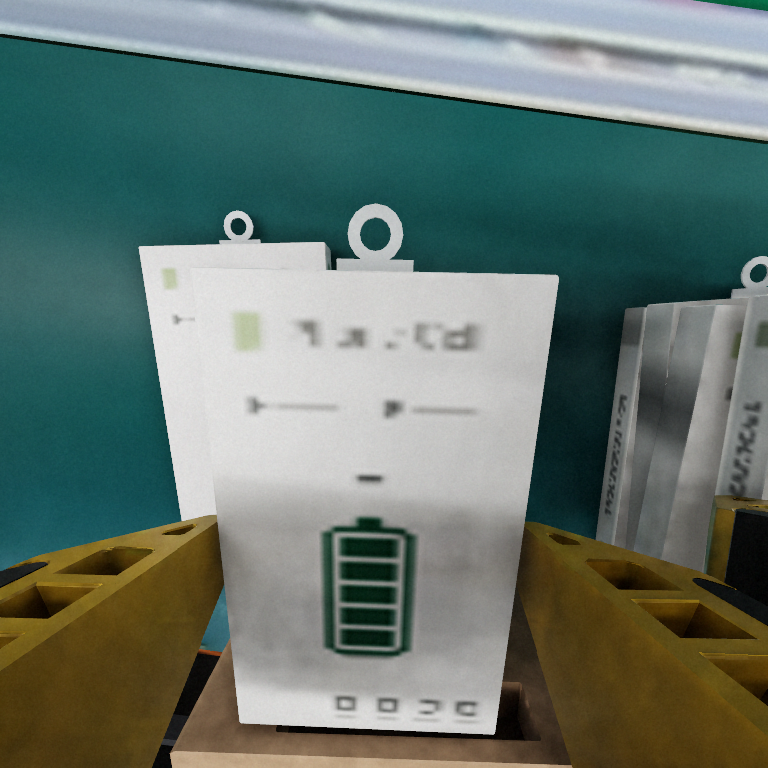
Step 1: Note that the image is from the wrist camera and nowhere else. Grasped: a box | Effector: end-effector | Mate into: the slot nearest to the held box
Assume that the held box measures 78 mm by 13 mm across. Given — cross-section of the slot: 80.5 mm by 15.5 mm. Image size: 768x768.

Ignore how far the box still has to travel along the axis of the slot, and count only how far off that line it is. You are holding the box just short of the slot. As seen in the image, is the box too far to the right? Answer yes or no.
No

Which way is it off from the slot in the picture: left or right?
Left

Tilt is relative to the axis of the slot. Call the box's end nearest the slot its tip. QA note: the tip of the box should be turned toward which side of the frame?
Right

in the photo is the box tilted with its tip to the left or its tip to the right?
left

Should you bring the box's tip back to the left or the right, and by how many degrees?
The right, 2°

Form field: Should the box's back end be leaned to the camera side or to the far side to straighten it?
The back end should be leaned 2° to the far side.
